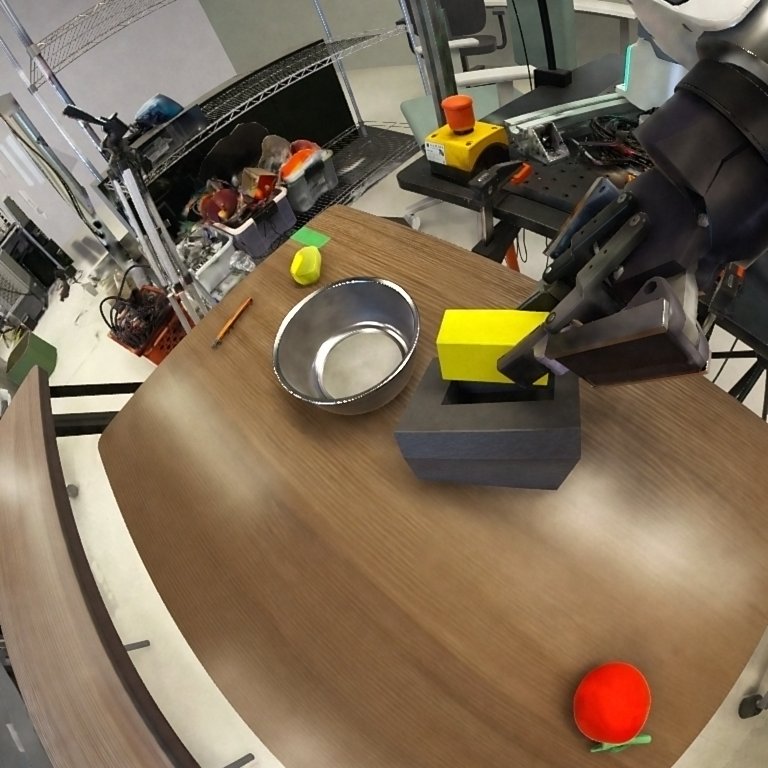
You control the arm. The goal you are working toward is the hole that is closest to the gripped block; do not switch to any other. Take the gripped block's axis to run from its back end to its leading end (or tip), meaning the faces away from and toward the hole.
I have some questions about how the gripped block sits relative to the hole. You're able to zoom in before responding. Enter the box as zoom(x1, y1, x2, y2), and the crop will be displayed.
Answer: zoom(440, 260, 660, 480)
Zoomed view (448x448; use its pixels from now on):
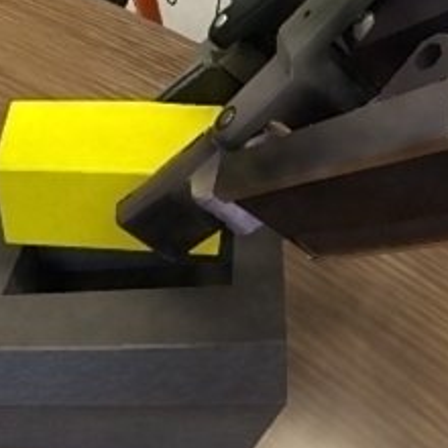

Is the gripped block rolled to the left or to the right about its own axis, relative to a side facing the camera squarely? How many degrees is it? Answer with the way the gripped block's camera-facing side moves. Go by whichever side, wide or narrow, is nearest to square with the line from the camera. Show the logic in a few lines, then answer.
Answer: Across its leading end, its midline runs from (15, 208) to (218, 219)
Square to the camera, that would run from (13, 217) to (217, 209)
So it's rolled about 7° to the left
Final answer: 7° left

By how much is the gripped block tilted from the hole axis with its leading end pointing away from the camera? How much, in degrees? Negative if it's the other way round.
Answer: 14

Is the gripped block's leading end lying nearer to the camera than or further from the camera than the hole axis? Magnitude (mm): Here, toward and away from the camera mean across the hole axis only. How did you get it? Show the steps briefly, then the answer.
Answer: Leading end at (115, 213), hole at (122, 253)
Gap along the axis ≈ 9.9 mm
Pushed straight in, it lands at (121, 242)
Its miss has a component of 11.2 px further from the camera
Scale that way ≈ 1.89 px/mm
Offset = 11.2 / 1.89 = 5.9 mm
Final answer: 5.9 mm further

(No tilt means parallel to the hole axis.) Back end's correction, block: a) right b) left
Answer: b

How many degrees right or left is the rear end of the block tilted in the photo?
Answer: 7° right.
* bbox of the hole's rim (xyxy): [1, 212, 234, 295]
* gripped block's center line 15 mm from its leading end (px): (114, 174)
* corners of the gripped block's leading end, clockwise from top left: (23, 175), (218, 183), (218, 257), (5, 244)
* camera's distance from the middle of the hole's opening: 22.3 cm
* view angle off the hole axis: 56°
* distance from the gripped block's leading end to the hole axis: 5.9 mm
